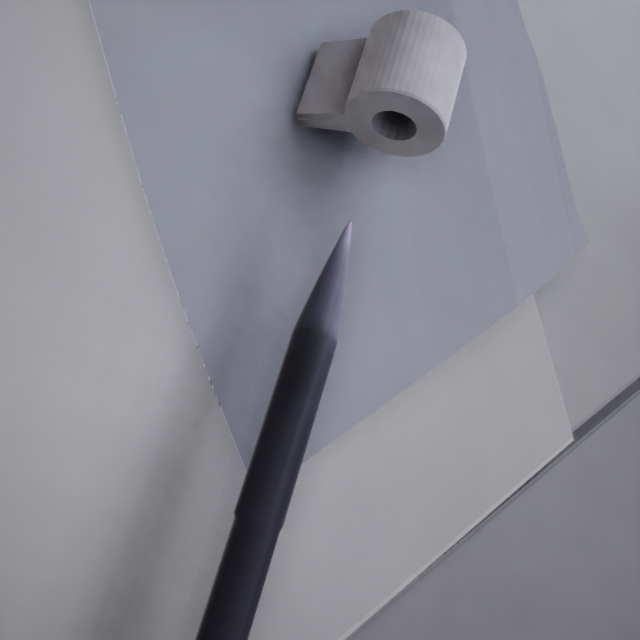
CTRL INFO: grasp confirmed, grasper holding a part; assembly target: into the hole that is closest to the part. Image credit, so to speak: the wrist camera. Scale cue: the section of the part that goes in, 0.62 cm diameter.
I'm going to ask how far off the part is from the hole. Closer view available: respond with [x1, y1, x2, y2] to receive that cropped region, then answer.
[140, 70, 530, 460]
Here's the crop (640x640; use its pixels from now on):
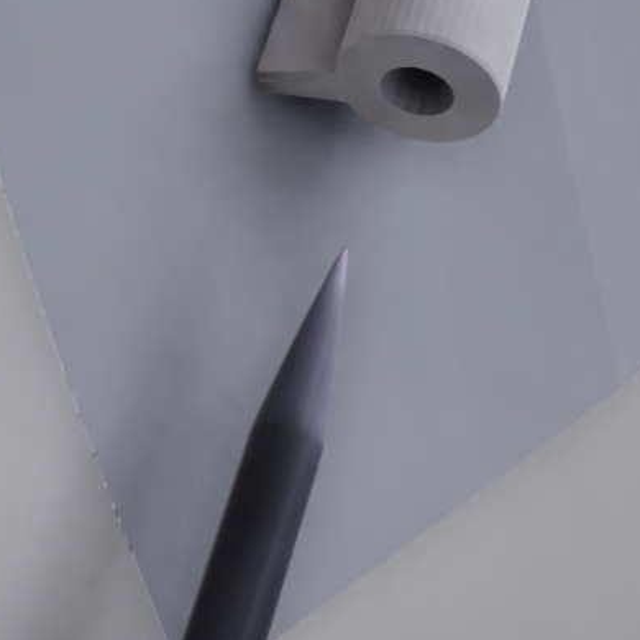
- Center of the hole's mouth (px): (416, 92)
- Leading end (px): (344, 249)
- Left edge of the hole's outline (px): (379, 81)
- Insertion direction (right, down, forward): [0.27, -0.91, 0.32]
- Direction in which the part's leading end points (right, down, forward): [0.27, -0.91, 0.32]
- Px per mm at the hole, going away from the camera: 4.6
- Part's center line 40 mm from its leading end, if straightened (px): (251, 559)
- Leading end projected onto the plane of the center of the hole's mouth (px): (394, 83)
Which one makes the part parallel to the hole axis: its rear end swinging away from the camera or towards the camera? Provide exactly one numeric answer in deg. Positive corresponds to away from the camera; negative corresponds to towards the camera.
0
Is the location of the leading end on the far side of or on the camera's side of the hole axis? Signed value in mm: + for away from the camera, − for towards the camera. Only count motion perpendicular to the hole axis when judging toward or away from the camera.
-0.5
